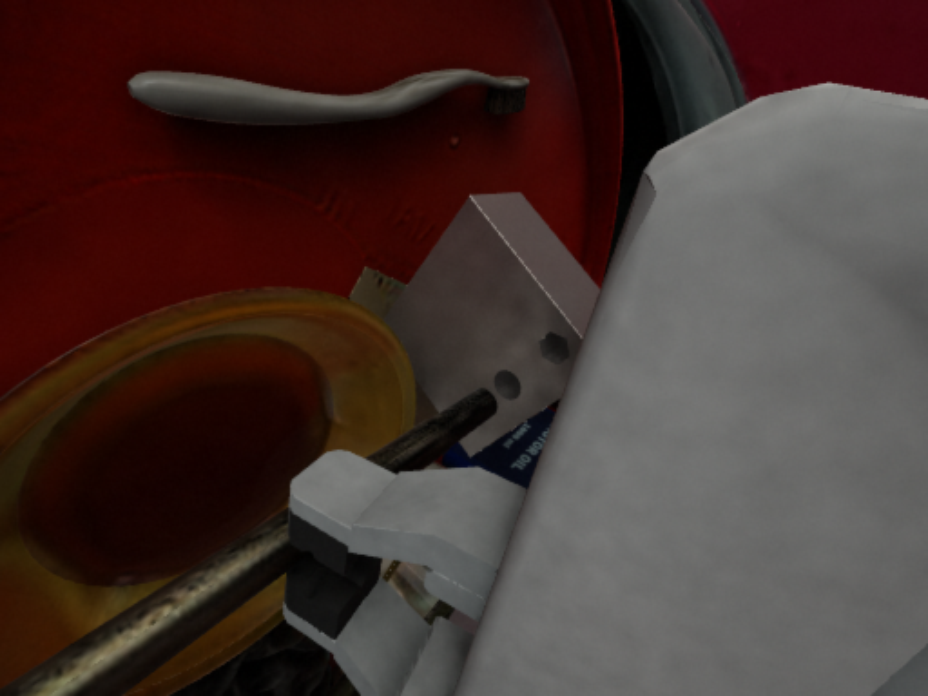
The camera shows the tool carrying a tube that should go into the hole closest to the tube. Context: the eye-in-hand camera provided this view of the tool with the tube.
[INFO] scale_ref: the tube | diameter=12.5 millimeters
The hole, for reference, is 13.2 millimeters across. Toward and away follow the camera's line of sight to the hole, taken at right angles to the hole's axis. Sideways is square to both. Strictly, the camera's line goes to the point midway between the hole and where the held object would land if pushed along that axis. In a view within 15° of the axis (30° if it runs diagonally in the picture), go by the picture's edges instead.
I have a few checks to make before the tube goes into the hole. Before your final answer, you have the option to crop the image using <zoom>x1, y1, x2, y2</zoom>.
<zoom>430, 290, 620, 480</zoom>
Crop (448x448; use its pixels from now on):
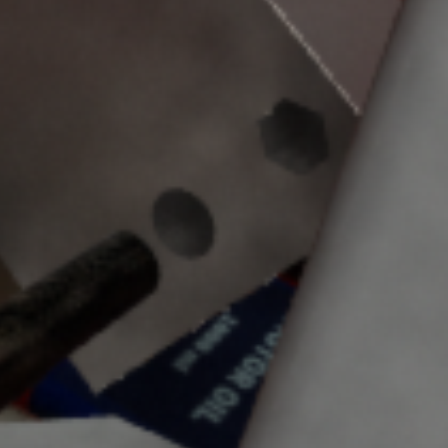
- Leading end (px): [132, 262]
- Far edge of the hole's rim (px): [159, 239]
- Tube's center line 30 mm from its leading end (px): [3, 351]
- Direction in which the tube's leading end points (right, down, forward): [0.63, -0.32, 0.71]
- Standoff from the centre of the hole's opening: 20 mm
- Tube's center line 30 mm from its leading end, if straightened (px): [5, 348]
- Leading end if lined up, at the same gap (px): [115, 268]
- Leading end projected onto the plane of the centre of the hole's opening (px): [199, 218]
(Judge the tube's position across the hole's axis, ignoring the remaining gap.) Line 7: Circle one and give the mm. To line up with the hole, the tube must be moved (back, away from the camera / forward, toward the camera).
Back, away from the camera, 4 mm
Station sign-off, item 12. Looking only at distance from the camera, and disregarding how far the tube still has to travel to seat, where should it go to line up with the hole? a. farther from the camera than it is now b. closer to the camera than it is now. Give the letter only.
a
